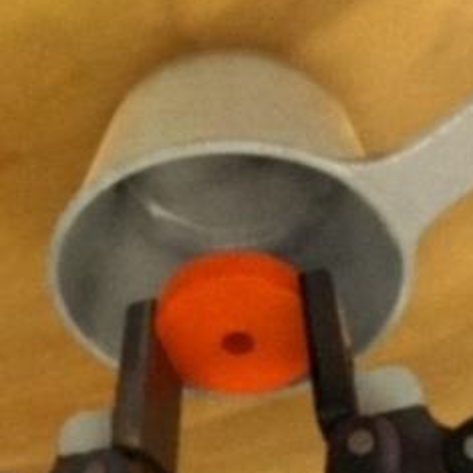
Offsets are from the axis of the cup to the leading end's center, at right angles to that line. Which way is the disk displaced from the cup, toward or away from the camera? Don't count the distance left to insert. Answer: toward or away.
away
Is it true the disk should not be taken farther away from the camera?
Yes
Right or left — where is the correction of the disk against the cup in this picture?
Left
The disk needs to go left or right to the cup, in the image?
Left
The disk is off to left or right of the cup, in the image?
Right
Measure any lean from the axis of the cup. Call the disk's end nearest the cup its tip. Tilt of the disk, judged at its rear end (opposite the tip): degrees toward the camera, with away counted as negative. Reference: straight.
6°
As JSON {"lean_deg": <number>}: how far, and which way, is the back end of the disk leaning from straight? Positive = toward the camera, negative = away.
{"lean_deg": 6}
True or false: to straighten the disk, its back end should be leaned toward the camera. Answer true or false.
false
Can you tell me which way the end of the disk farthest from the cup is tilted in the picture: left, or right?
Left
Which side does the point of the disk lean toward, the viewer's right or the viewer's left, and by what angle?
The viewer's right, 2°
